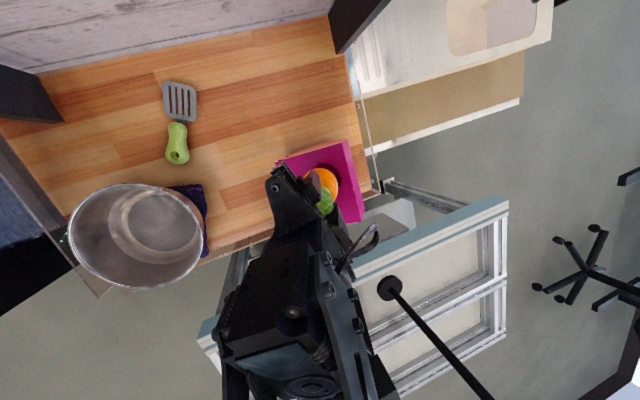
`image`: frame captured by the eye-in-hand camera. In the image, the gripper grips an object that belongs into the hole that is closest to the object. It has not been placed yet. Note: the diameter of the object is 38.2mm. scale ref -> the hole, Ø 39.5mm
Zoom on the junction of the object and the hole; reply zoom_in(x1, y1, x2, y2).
zoom_in(270, 120, 370, 220)
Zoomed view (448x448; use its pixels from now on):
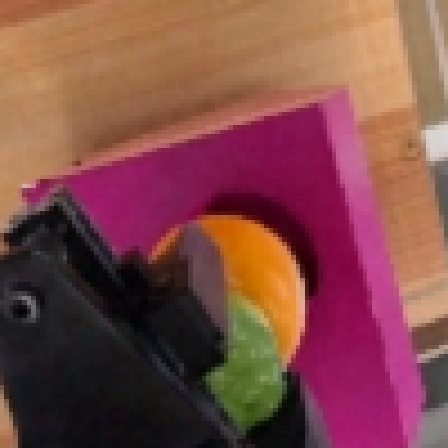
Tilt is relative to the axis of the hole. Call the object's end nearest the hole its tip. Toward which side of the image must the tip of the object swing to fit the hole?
Right
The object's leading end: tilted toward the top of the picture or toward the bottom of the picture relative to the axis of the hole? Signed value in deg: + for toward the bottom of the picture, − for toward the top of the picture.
-8
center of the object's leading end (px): (223, 287)
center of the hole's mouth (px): (242, 269)
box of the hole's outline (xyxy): [168, 191, 318, 343]
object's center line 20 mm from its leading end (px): (219, 327)
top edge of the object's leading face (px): (222, 212)
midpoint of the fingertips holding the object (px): (216, 338)
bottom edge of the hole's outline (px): (241, 343)
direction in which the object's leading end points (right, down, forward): [0.05, -0.50, 0.86]
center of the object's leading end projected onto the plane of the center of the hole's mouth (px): (240, 270)
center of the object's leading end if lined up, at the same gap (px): (226, 286)
